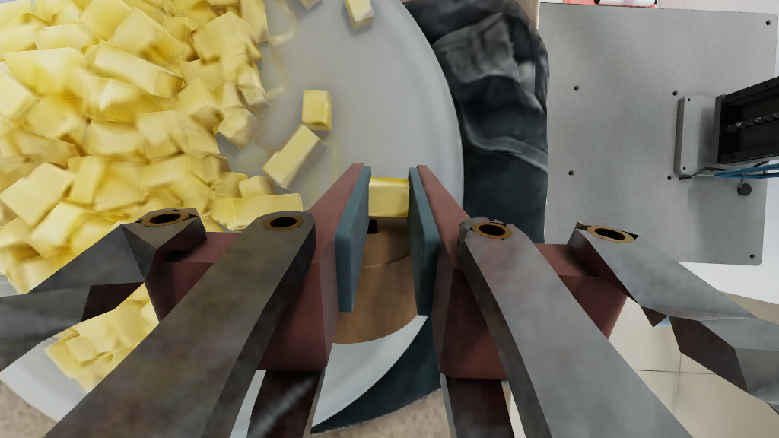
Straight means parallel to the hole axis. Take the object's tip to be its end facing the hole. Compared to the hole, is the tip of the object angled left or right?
Left.
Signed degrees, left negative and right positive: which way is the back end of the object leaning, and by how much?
+4.6°
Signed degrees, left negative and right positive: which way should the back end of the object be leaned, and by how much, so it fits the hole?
-4.6°
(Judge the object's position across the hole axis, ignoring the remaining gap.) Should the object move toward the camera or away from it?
away
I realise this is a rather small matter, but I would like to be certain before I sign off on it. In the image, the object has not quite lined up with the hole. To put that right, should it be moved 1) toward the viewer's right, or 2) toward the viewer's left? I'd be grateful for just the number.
2
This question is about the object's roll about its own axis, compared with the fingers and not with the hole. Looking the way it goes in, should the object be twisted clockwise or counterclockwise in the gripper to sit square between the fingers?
It should be twisted clockwise in the gripper.
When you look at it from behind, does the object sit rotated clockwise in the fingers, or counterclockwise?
counterclockwise
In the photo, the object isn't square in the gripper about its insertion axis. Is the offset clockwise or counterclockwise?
Counterclockwise
